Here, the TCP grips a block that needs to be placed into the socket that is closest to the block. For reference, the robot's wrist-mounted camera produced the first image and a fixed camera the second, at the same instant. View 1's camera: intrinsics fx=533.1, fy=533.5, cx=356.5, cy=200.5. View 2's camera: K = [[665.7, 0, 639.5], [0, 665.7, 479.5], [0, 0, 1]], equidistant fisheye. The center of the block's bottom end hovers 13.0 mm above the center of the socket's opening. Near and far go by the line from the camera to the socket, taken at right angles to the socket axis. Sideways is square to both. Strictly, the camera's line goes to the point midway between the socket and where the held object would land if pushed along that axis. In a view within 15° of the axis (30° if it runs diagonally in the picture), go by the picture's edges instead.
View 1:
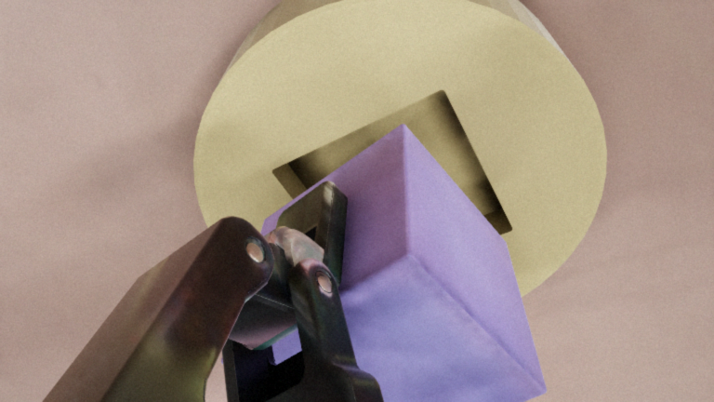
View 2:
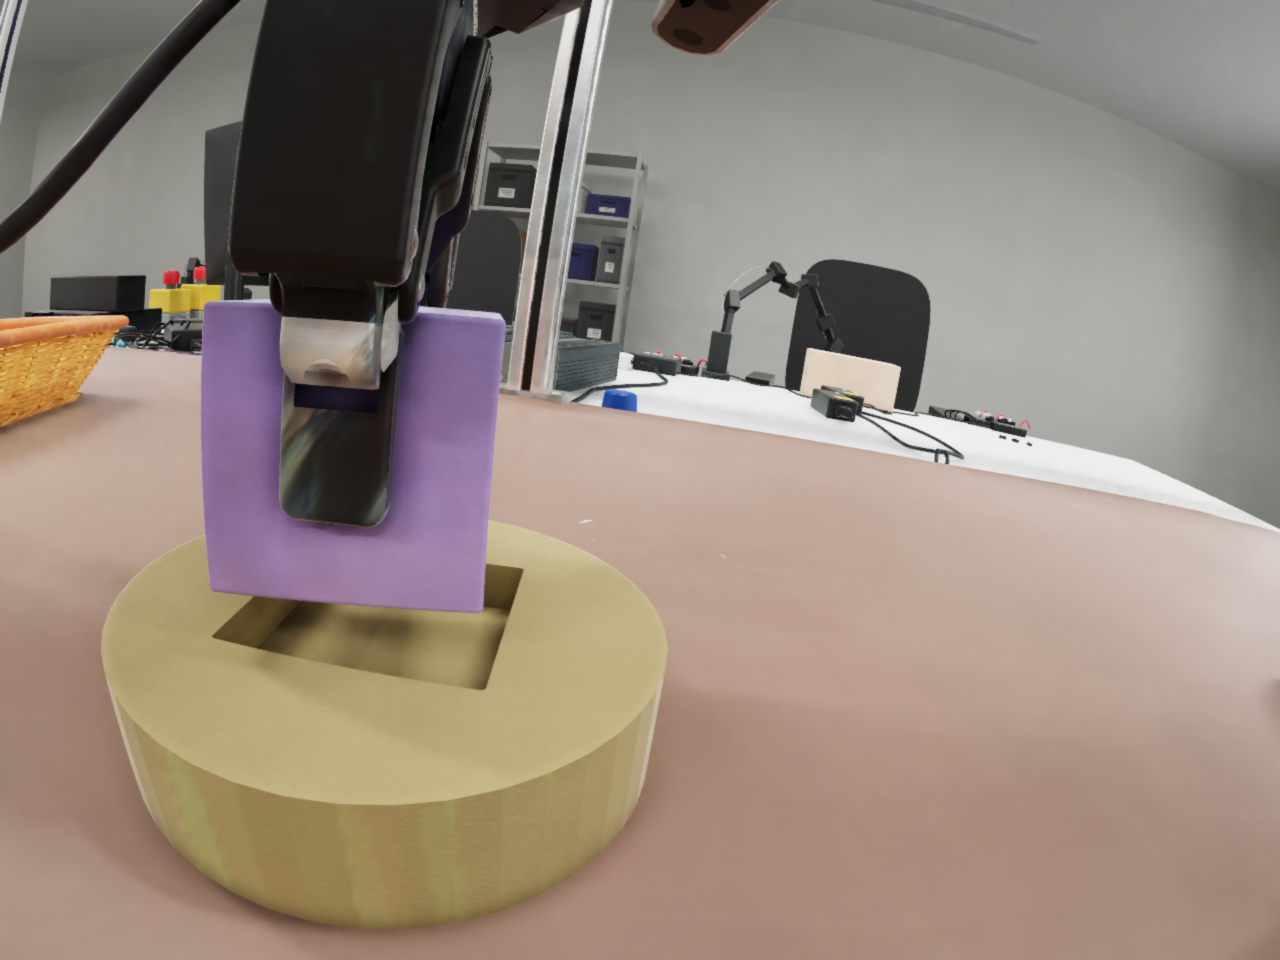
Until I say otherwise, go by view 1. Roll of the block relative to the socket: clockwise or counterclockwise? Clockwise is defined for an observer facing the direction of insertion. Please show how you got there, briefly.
Across its leading end, its midline runs from (320, 269) to (459, 186)
Matched to the socket, that would run from (311, 259) to (467, 198)
So it's rolled about 11° counterclockwise
Answer: counterclockwise

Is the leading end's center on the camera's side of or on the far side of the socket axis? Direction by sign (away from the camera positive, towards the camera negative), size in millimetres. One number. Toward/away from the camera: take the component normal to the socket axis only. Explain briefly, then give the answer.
View 1: leading end at (385, 230), socket at (395, 201)
View 2: leading end at (363, 553), socket at (382, 600)
Let g be the gap along the axis, d the offset away from view 1's camera, and s the offset to the right in view 1
s ≈ -4.0 mm
In view 1 it looks 10.1 mm out along the axis: 0.6 g + 0.8 d + 0.01 s = 10.1
In view 2 it looks 11.9 mm out along the axis: 0.89 g - 0.32 d - 0.32 s = 11.9
Solving: g = 13.0 mm, d = 2.9 mm
Answer: 2.9

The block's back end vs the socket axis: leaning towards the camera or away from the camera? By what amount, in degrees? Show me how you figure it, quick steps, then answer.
If it were straight, the block would be seen about 40° from end-on
It's seen about 39° from end-on
Its back end leans 40 - 39 = 1° towards the camera, so its leading end points away from the camera
Answer: towards, 1 deg

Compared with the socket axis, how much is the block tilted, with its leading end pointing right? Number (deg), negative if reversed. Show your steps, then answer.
Leading end at (385, 230)
50 mm back along its center line: (384, 345)
If it were straight, that would be at (386, 347)
The difference has a component of 2.0 px left
At about 3.64 px/mm, that's 2.0 / 3.64 = 0.5 mm
Its back end leans asin(0.5 / 50) = 1° that way, so its leading end points right
Answer: 1
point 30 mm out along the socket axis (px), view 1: (398, 257)
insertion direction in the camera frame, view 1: [0.04, -0.60, 0.80]
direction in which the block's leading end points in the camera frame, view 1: [0.05, -0.58, 0.81]
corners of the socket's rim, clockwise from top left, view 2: (210, 637), (318, 538), (524, 568), (485, 690)
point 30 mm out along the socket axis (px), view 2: (383, 489)
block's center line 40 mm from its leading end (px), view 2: (367, 393)
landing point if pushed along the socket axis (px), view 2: (364, 599)
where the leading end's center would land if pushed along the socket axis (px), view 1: (385, 207)
